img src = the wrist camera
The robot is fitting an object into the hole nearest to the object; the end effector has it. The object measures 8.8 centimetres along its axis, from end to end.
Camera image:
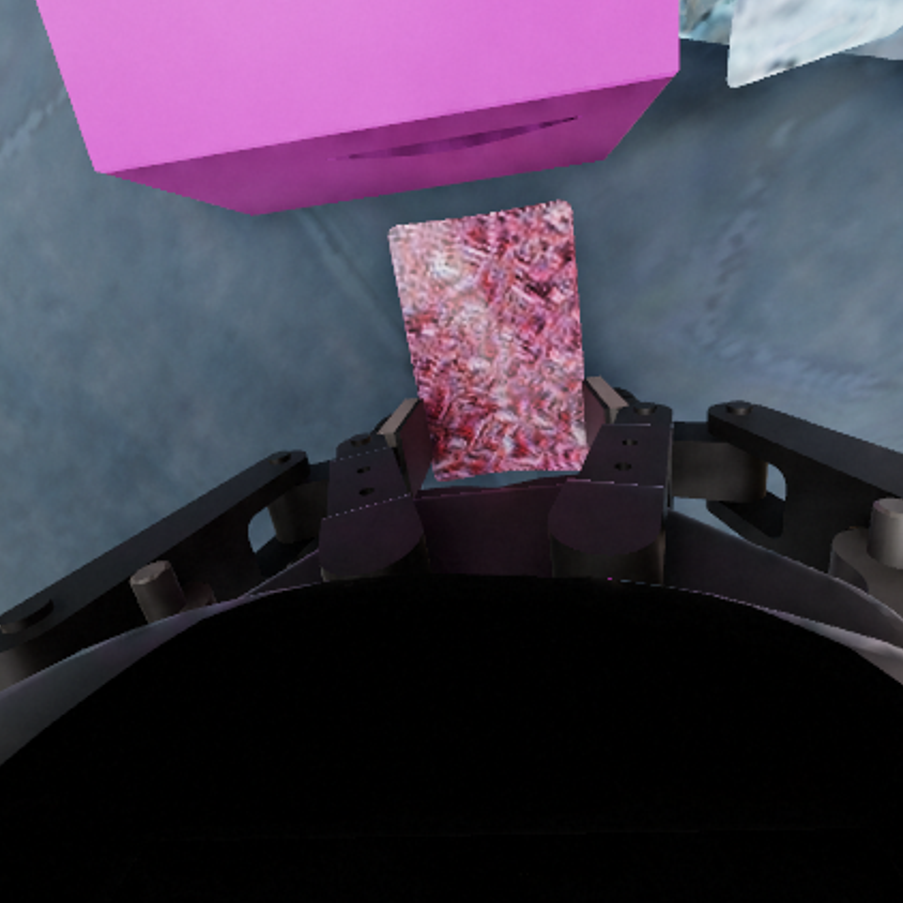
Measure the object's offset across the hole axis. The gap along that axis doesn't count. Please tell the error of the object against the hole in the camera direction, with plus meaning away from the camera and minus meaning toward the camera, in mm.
+27.6 mm

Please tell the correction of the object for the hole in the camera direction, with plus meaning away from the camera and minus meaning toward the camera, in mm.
-27.6 mm

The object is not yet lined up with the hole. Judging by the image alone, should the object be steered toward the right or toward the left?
Toward the left

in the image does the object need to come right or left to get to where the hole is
left
